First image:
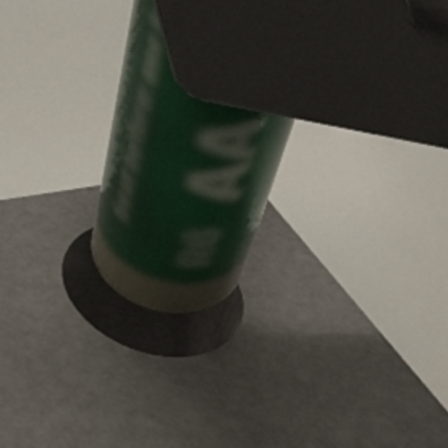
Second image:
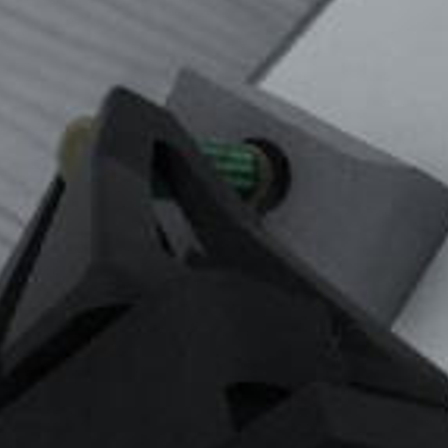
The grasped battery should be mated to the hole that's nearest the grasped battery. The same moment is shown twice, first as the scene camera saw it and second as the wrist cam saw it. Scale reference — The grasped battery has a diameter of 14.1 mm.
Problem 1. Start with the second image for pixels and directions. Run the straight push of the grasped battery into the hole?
No. Swing the grasped battery's tail end 11° toward the camera, pivoting on its leading end. Then slide it straight in.
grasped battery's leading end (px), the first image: (166, 256)
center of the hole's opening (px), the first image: (154, 284)
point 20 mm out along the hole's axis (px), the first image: (220, 113)
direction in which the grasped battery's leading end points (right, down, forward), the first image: [-0.18, 0.69, 0.70]
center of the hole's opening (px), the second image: (254, 177)
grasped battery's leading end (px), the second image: (247, 176)
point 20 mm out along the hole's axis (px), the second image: (210, 172)
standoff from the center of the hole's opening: 4 mm
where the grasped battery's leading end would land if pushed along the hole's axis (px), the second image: (254, 177)
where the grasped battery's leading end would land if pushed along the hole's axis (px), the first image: (155, 284)
